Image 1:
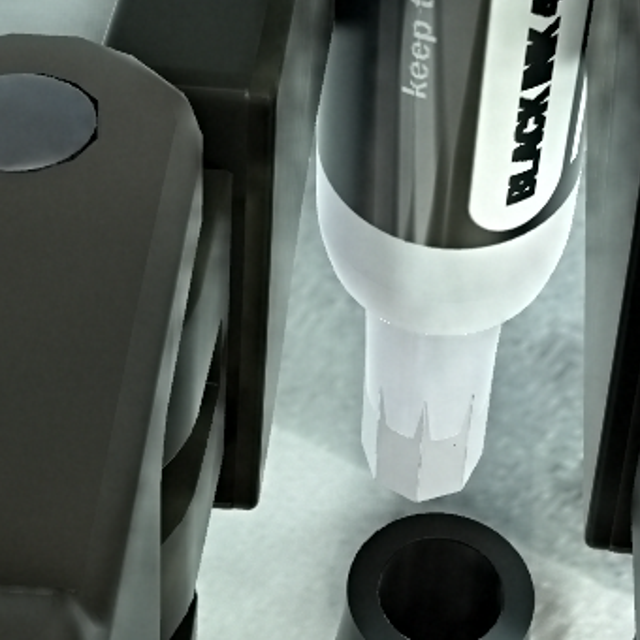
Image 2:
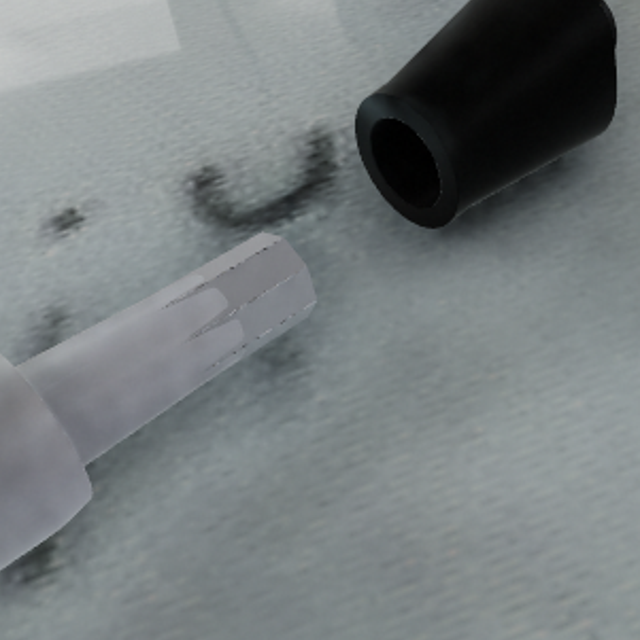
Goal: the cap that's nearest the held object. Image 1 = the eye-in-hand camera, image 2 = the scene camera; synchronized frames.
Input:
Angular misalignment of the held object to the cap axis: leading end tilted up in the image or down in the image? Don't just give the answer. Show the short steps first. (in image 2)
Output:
Leading end at (285, 275)
20 mm back along its center line: (112, 379)
If it were straight, that would be at (120, 400)
The difference has a component of 21.3 px up in the image
At about 11.6 px/mm, that's 21.3 / 11.6 = 1.8 mm
Its rear end leans asin(1.8 / 20) = 5° that way, so its leading end points down in the image
Answer: down
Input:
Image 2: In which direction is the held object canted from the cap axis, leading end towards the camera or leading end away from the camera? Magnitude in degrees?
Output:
away, 7 degrees
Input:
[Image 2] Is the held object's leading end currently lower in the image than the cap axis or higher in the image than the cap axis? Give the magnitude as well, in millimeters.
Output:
lower, 1.6 mm
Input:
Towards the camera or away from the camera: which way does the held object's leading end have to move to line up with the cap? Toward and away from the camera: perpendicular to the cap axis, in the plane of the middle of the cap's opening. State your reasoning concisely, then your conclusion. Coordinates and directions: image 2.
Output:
Image 2: leading end at (285, 275), cap at (404, 164)
Image 1: leading end at (421, 446), cap at (441, 591)
Let g be the gap along the axis, d the offset away from image 2's camera, and s the offset downward in image 2
s ≈ 1.6 mm
In image 2 it looks 15.0 mm out along the axis: 0.85 g + 0.53 d - 0.01 s = 15.0
In image 1 it looks -2.8 mm across the axis (right is positive): 0.59 d - 0.81 s = -2.8
Solving: g = 19.3 mm, d = -2.5 mm
Answer: away
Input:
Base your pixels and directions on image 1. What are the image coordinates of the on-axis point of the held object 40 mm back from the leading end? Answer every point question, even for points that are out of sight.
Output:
(451, 120)
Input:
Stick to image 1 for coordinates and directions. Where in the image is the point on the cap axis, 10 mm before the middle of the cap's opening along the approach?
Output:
(450, 515)
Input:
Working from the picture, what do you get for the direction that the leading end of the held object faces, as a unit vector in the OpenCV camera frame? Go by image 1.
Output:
[-0.02, 0.69, 0.72]
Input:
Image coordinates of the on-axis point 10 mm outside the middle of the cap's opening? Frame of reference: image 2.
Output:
(335, 216)
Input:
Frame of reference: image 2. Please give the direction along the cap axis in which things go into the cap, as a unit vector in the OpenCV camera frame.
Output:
[0.73, -0.64, 0.26]
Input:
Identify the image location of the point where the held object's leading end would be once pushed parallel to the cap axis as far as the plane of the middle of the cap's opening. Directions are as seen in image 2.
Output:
(423, 169)
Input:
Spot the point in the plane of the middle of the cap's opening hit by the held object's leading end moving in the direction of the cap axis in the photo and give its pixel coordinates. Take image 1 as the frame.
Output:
(405, 597)
